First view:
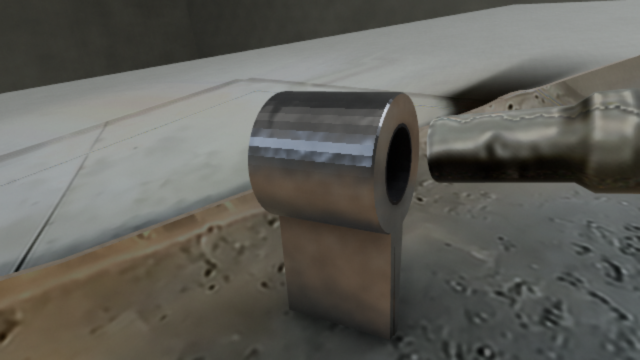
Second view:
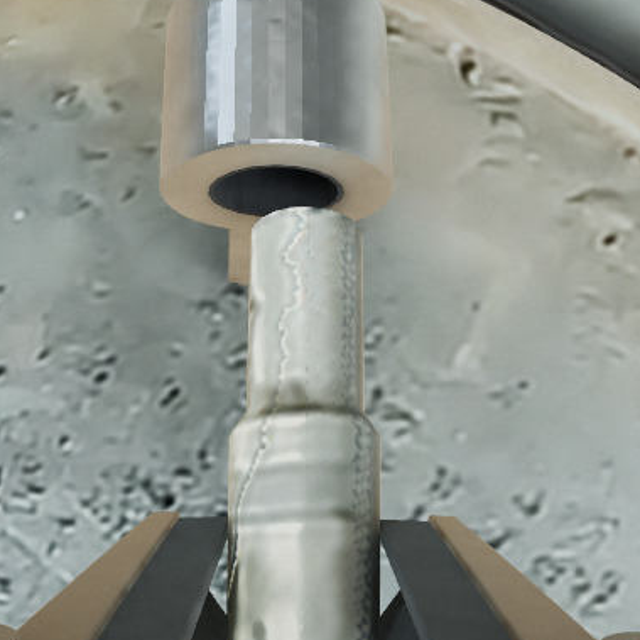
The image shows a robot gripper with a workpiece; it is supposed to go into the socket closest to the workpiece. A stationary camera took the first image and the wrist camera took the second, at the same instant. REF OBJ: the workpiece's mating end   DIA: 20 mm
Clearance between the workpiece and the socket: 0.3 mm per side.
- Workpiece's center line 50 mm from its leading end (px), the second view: (304, 528)
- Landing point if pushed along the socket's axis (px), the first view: (404, 147)
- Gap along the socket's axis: 8.7 mm
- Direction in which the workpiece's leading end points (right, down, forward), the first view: [-0.85, 0.00, 0.52]
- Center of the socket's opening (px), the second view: (276, 192)
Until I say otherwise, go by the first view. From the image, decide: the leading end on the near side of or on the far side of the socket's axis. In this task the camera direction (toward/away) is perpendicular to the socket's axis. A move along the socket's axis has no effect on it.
Far side
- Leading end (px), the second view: (306, 232)
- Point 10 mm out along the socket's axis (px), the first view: (436, 167)
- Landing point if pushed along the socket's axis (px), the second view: (305, 185)
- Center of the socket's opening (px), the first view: (399, 164)
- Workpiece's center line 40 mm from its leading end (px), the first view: (616, 142)
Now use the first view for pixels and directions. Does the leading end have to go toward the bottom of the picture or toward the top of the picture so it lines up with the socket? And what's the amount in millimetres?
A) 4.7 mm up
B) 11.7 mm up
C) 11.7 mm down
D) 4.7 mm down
D
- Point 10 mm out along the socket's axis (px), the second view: (276, 245)
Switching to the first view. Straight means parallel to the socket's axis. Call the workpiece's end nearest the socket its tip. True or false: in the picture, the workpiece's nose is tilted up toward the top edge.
False
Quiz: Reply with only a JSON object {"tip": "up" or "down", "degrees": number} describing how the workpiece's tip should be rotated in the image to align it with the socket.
{"tip": "up", "degrees": 6}
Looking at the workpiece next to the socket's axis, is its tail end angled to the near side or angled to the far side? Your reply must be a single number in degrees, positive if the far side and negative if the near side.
-3
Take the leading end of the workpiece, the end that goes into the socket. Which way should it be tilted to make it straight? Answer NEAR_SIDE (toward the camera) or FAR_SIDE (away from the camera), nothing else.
NEAR_SIDE
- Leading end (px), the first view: (436, 150)
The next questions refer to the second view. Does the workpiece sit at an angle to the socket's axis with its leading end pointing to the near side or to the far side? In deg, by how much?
Far side, 7°
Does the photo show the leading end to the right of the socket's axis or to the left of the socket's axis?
Right
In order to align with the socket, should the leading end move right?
No
